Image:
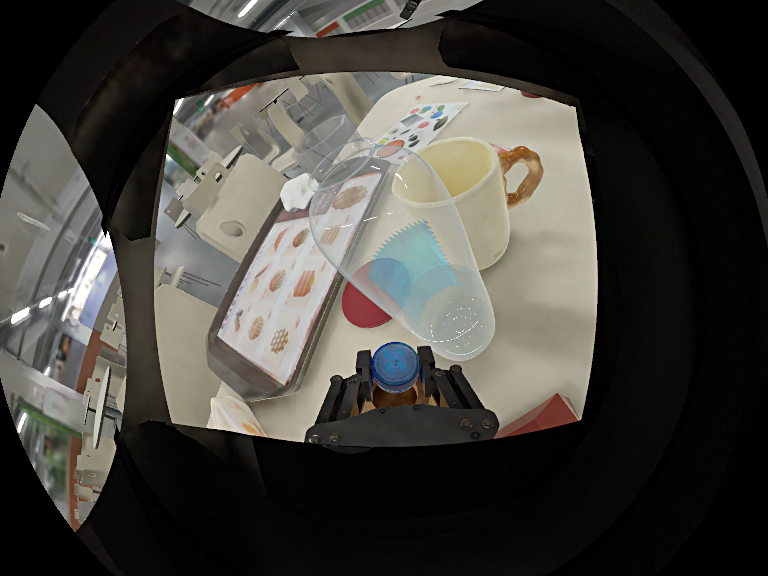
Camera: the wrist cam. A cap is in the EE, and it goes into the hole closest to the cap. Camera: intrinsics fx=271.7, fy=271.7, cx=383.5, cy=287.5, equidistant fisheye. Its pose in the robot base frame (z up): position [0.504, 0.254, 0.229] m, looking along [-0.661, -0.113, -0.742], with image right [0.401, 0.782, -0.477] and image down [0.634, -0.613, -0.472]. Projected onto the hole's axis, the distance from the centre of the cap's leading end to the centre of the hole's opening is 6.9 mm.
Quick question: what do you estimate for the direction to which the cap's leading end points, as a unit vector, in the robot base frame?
[-0.11, -0.43, -0.90]

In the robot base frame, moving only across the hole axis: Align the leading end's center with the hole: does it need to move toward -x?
No

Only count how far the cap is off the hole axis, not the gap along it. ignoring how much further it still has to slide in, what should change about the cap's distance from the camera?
make it closer

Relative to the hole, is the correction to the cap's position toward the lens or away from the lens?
Toward the lens

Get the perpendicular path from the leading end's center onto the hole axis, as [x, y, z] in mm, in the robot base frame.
[11.3, -6.1, 3.1]

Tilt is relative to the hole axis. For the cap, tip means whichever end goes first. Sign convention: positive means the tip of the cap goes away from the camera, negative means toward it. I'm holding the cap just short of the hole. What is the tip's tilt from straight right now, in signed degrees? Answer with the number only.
6

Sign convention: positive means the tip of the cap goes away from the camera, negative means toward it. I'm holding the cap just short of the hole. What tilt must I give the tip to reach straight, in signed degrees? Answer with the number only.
-6

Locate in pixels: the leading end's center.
[395, 371]

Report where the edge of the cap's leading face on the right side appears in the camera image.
[418, 369]

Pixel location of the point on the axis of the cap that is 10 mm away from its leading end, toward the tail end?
[395, 366]

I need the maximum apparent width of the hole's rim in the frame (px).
48

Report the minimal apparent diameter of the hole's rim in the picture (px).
43

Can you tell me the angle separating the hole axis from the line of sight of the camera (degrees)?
22

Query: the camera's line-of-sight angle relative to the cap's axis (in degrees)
21

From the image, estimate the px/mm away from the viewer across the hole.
1.3

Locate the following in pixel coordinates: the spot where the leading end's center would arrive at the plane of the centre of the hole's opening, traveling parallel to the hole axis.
[396, 376]

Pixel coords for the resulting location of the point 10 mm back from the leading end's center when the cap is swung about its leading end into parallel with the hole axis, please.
[395, 364]
